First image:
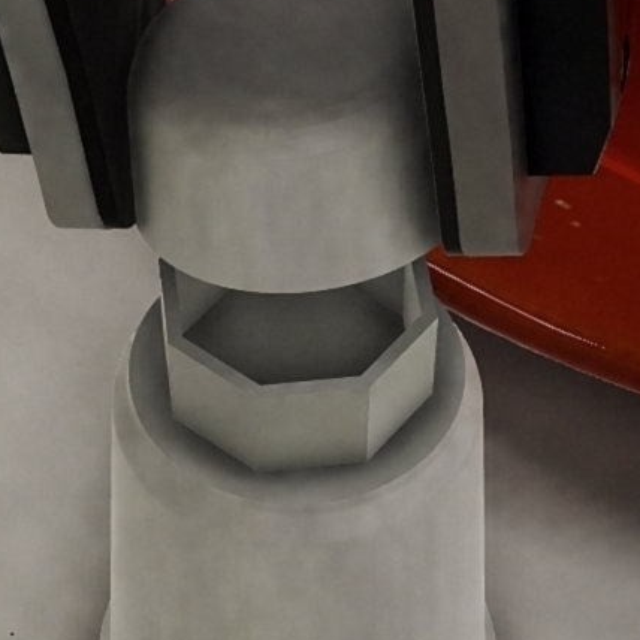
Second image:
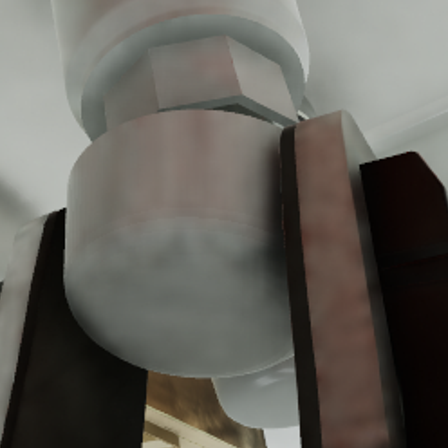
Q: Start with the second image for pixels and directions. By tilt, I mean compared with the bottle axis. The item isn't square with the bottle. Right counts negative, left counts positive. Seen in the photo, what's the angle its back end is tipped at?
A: 11°

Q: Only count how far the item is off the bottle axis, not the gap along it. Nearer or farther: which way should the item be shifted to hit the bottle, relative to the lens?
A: Farther

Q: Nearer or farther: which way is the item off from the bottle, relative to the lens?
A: Nearer

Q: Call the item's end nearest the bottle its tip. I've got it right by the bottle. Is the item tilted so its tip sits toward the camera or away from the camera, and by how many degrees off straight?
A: Tip away from the camera, 4°

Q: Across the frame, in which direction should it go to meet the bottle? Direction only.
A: right

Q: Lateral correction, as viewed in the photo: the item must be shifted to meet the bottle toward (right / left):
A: Right
